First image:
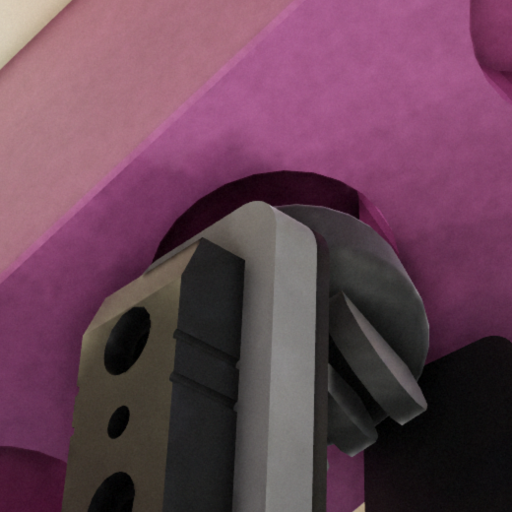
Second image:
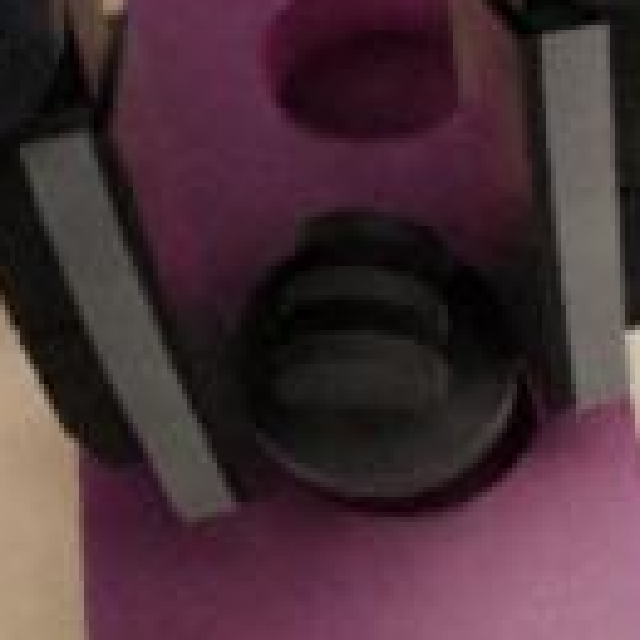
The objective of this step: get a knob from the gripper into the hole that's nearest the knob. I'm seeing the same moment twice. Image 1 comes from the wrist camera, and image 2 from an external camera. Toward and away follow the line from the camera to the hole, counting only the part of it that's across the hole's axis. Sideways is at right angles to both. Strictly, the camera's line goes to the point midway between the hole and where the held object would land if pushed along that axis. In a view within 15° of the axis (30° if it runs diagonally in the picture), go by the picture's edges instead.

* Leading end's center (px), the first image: (286, 305)
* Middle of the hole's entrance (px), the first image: (276, 285)
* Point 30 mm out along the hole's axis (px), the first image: (378, 467)
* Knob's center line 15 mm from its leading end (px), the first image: (327, 395)
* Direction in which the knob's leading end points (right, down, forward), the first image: [-0.25, -0.58, 0.78]
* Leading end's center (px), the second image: (378, 380)
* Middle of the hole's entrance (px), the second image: (399, 388)
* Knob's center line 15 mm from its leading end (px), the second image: (361, 313)
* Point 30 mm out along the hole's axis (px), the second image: (369, 257)
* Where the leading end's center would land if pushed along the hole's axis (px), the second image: (379, 384)
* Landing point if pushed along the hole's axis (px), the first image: (282, 298)

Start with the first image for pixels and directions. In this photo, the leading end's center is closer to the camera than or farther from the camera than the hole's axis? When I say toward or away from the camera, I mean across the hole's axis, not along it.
Farther

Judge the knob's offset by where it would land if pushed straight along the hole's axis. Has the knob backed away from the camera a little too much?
Yes

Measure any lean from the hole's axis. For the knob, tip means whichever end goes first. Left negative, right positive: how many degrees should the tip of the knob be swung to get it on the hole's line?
-3°

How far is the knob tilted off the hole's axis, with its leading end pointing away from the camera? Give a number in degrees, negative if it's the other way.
-1

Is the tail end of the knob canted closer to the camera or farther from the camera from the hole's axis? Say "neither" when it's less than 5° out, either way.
neither

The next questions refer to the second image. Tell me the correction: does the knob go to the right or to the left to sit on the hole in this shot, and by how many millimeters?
To the right, 2 millimeters
